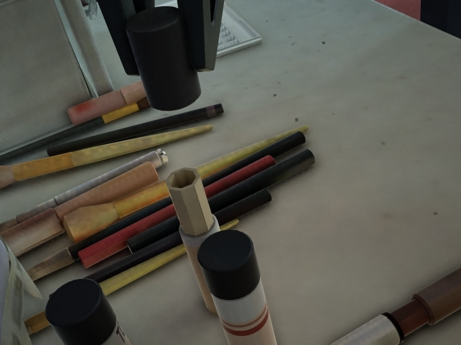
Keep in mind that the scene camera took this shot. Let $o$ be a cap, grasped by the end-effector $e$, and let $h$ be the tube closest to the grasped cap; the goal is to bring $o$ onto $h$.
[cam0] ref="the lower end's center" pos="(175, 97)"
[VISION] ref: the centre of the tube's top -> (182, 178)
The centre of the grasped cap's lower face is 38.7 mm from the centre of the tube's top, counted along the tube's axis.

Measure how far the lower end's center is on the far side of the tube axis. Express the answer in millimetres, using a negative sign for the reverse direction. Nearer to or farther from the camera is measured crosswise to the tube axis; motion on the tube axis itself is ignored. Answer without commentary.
-5.2

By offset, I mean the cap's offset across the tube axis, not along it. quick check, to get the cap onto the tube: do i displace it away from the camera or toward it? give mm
away from the camera, 5.2 mm

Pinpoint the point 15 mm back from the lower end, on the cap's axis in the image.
(164, 58)

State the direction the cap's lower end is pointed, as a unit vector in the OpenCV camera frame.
[0.17, 0.76, 0.62]

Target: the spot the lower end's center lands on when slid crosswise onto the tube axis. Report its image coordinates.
(155, 95)

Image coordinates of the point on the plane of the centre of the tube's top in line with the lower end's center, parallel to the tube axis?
(200, 181)
